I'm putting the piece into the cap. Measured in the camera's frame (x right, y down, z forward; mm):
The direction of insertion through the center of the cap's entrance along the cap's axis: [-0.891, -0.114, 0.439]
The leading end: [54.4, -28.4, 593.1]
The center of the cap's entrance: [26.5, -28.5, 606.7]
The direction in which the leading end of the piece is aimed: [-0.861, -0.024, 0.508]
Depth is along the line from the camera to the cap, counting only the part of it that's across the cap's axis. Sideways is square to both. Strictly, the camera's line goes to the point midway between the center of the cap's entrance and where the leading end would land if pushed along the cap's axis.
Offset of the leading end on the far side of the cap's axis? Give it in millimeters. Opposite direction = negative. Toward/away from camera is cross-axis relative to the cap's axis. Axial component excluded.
0

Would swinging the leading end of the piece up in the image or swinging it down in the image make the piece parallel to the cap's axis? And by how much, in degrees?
up, 5°

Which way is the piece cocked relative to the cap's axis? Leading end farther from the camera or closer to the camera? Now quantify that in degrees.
farther, 4°

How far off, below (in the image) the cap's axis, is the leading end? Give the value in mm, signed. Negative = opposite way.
-3
